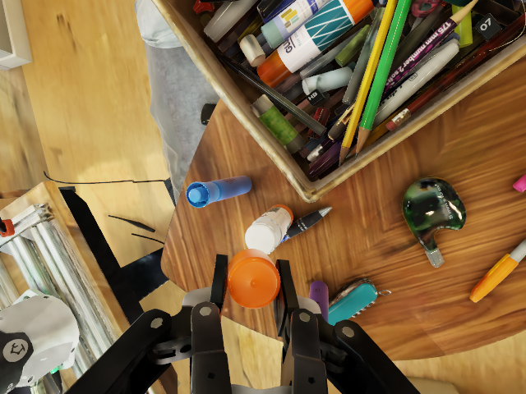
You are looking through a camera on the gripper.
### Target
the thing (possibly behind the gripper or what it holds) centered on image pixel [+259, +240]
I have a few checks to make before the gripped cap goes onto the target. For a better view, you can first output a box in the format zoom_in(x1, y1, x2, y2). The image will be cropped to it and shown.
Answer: zoom_in(190, 180, 320, 310)
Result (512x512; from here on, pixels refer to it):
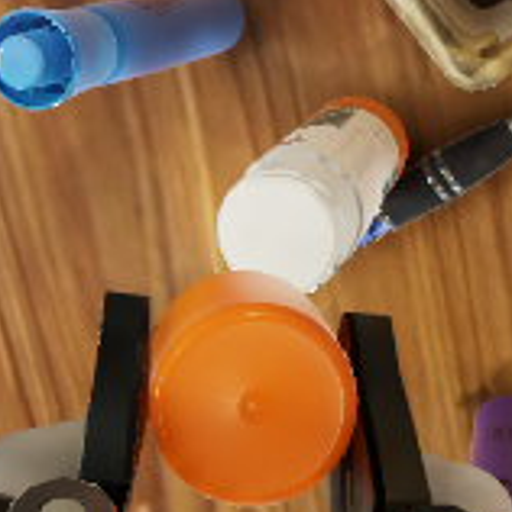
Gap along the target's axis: 37 mm

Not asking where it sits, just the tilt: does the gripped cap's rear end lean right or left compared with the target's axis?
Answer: Right

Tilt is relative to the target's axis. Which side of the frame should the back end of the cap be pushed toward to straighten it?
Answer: Left
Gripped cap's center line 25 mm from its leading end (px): [260, 408]

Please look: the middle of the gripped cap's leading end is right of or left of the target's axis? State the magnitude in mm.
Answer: Right, 3 mm

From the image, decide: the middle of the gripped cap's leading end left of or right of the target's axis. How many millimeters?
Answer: Right, 3 mm
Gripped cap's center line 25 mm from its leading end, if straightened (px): [195, 428]
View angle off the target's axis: 19.5 degrees
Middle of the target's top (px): [276, 237]
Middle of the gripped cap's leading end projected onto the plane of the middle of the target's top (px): [290, 284]

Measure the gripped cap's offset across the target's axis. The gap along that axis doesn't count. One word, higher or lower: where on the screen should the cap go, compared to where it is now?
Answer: higher
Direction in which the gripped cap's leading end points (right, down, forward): [-0.14, 0.00, 0.99]

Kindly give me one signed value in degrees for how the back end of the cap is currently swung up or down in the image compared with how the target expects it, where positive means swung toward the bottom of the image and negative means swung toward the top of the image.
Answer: -6.5°

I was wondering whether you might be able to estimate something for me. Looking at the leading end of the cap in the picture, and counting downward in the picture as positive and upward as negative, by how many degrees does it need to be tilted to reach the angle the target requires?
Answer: -6.5°
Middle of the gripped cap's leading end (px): [241, 358]
